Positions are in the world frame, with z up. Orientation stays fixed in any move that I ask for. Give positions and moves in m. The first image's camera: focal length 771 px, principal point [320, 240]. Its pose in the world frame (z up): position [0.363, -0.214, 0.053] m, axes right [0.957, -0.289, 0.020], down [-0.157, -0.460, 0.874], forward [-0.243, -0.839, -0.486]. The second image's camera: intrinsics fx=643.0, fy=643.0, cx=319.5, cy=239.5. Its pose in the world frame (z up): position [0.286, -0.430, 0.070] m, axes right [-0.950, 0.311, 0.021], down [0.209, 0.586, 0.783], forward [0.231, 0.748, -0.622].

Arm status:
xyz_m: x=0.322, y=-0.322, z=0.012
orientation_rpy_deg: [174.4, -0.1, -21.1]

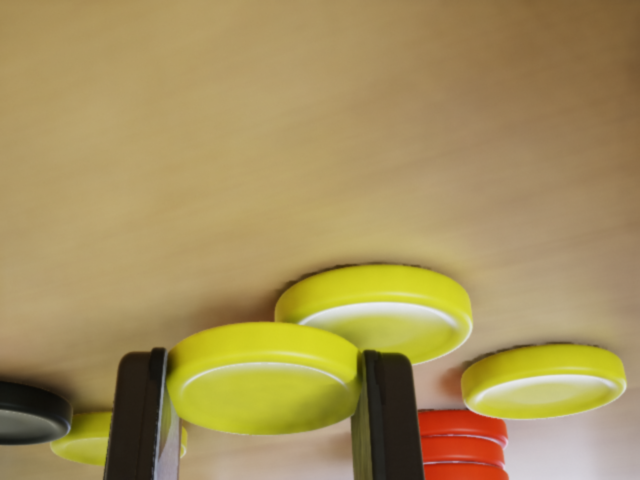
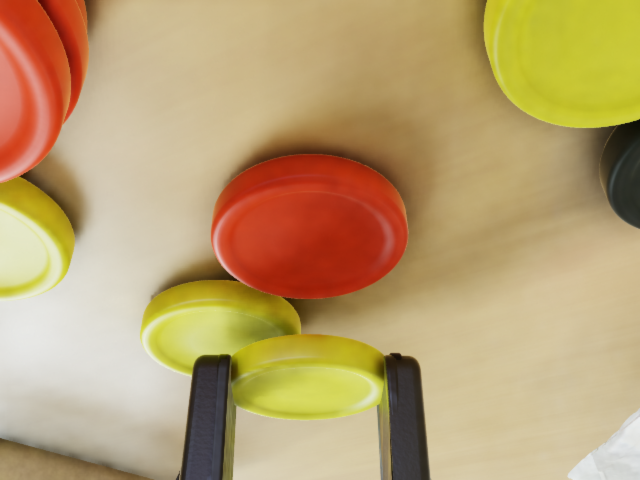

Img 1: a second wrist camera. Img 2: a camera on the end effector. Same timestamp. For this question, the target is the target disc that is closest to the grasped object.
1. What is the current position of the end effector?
x=0.322, y=-0.322, z=0.012
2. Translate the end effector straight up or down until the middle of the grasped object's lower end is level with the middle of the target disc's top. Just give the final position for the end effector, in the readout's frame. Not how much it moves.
x=0.322, y=-0.322, z=0.007
